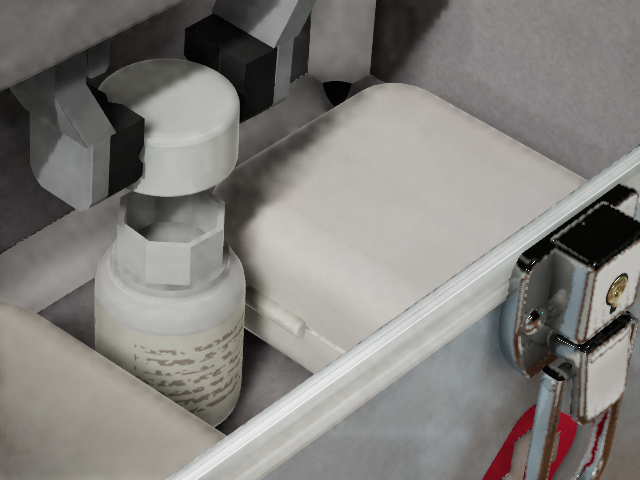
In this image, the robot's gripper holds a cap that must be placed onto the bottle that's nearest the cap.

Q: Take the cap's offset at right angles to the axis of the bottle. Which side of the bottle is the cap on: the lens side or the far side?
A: the lens side
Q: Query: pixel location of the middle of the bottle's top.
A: (171, 213)
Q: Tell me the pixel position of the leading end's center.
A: (166, 153)
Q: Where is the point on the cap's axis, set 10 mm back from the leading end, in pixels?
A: (167, 114)
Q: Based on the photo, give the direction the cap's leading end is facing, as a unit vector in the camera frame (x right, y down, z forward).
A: [-0.05, 0.77, 0.63]
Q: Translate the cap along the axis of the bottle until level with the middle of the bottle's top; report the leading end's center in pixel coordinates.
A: (165, 228)
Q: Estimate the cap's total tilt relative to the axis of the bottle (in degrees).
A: 0.3°
